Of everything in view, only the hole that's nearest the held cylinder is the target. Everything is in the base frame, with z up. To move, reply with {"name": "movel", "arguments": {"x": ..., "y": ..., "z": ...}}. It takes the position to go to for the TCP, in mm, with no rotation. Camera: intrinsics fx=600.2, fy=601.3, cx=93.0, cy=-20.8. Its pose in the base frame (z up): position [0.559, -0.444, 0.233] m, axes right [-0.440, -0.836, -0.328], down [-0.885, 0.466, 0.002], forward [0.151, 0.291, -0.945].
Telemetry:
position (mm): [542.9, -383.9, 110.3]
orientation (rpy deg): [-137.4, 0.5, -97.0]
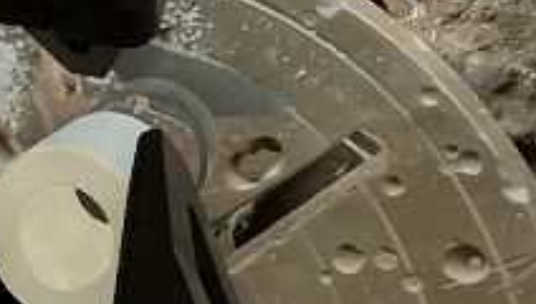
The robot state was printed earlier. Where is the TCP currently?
[542.9, -383.9, 110.3]

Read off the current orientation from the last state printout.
[-137.4, 0.5, -97.0]

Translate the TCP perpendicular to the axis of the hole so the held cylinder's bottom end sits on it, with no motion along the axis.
{"name": "movel", "arguments": {"x": 541.2, "y": -380.8, "z": 110.3}}
